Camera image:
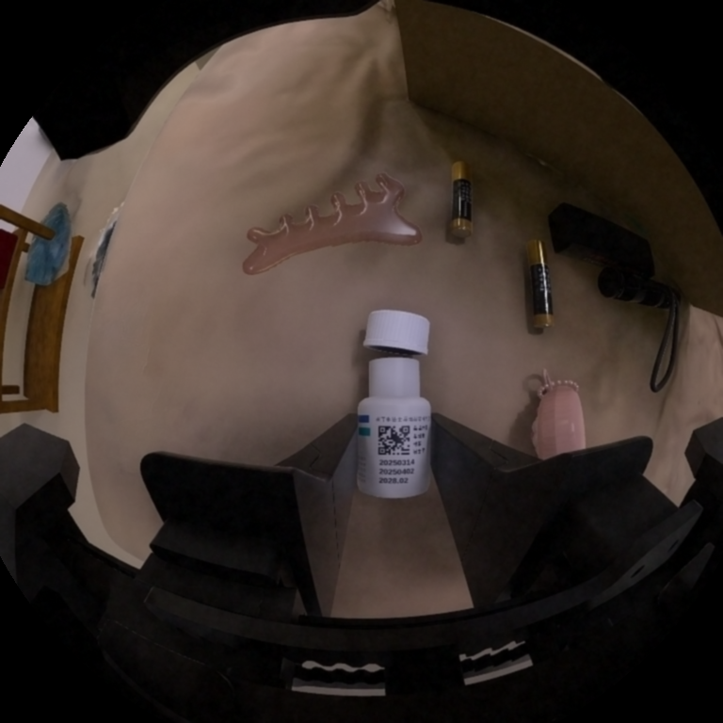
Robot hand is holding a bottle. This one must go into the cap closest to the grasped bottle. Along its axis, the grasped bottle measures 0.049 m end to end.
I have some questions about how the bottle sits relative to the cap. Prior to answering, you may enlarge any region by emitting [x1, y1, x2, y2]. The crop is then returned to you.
[240, 280, 480, 520]
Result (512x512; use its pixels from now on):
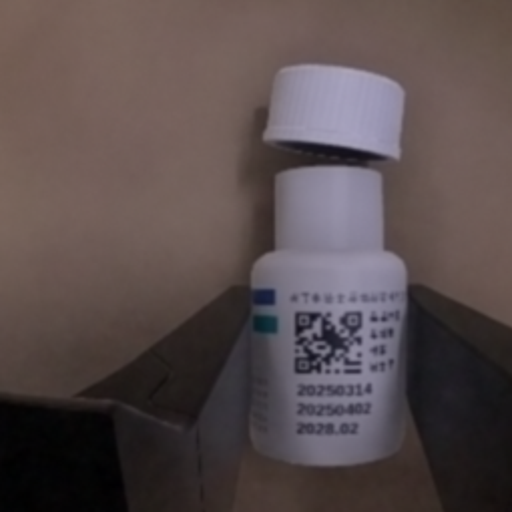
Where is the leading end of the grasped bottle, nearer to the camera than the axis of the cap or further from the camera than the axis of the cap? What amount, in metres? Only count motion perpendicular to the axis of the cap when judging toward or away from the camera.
Can't tell exactly from this view: probably between 0.006 m nearer and 0.011 m further. I'd look again from closer, or from another side.
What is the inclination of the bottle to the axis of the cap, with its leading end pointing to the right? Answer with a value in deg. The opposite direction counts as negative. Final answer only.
-9
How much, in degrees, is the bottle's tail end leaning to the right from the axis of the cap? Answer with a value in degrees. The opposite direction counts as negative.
9
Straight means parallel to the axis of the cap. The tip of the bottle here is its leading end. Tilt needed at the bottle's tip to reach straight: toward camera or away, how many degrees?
Toward, 8°
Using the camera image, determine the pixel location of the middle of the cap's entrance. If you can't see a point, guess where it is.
[330, 151]
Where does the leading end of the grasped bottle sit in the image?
[328, 176]
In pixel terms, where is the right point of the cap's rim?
[389, 159]
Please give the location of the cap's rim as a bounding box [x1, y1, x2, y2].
[272, 141, 388, 160]
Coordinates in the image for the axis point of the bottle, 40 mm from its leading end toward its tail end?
[328, 402]
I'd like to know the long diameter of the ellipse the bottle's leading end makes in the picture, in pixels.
106 px
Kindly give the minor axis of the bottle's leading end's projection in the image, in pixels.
20 px
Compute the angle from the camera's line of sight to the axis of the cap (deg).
85°
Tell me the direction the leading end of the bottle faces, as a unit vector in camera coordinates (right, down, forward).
[0.01, -0.98, 0.19]
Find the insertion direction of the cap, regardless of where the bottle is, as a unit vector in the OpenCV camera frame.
[0.15, -0.99, 0.04]
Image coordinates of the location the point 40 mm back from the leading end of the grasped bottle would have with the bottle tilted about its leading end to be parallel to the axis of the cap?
[294, 392]
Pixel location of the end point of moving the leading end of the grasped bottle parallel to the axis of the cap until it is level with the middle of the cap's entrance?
[332, 151]
